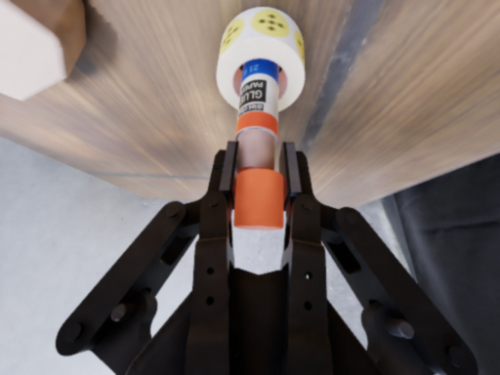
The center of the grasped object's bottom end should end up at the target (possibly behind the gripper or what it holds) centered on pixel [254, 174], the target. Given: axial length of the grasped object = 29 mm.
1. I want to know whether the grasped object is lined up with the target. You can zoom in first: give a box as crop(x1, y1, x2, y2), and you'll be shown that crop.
crop(210, 130, 330, 250)
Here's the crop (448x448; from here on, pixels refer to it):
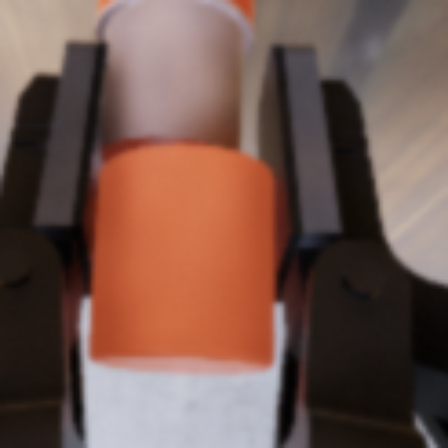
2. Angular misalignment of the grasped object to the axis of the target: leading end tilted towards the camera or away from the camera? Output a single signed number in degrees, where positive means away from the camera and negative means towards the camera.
0
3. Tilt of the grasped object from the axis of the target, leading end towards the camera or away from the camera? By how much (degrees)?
0 degrees
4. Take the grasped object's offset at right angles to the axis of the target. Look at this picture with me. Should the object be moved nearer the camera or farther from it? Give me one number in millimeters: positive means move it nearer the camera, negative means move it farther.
-3 mm
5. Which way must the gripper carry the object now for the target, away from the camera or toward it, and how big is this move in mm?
Away from the camera, 3 mm.
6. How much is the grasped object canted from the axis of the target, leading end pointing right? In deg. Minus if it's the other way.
-1
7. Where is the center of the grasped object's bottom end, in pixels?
(185, 179)
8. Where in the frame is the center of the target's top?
(166, 167)
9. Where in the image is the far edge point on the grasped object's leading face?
(183, 207)
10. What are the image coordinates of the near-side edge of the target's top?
(166, 136)
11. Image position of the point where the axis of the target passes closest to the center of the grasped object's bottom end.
(165, 185)
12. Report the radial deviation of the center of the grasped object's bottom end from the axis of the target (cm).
0.4 cm
